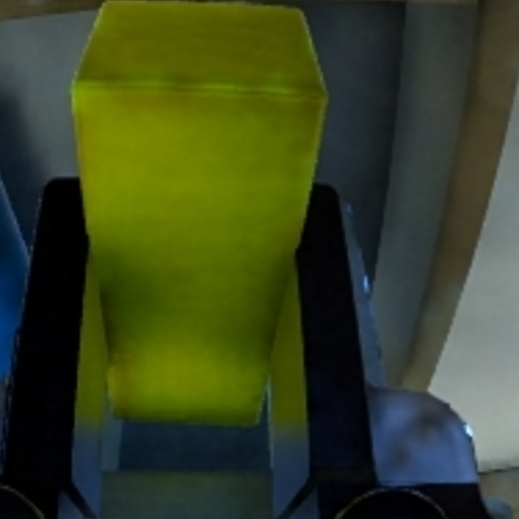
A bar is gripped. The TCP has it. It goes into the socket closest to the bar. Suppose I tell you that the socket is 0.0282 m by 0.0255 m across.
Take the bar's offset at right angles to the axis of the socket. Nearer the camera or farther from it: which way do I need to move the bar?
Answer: Nearer the camera.

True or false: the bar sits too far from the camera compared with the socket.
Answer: True

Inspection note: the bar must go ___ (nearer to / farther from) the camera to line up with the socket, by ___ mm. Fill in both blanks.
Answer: Nearer to, 5.1 mm

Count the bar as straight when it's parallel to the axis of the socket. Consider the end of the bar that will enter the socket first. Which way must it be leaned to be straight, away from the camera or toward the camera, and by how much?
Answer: Toward the camera, 2°

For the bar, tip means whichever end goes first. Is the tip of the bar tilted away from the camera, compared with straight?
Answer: Yes

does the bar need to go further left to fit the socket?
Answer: yes

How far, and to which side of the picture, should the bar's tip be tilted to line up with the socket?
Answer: 6° to the right
